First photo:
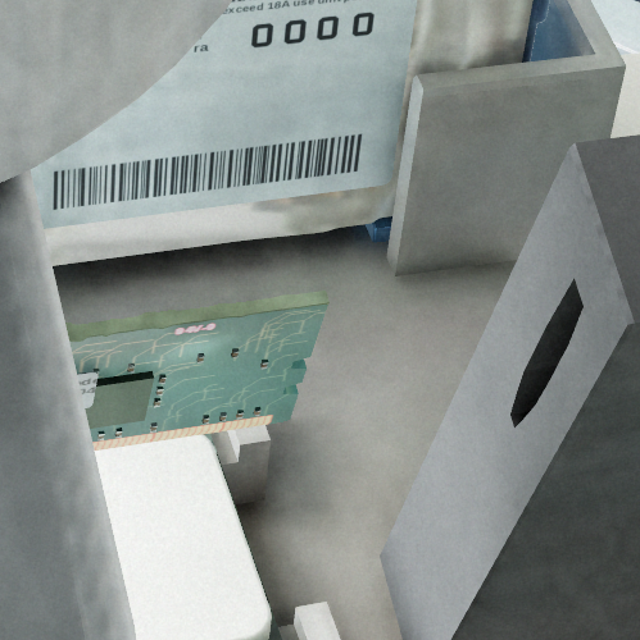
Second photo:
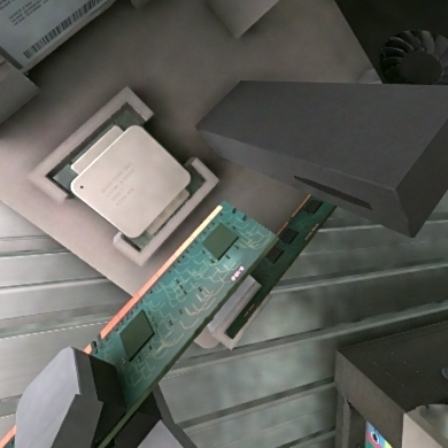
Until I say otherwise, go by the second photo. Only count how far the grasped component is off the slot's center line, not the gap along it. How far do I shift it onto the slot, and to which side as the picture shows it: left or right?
14.3 mm to the right
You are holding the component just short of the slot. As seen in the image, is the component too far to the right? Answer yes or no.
No
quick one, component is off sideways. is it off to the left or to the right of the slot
to the left
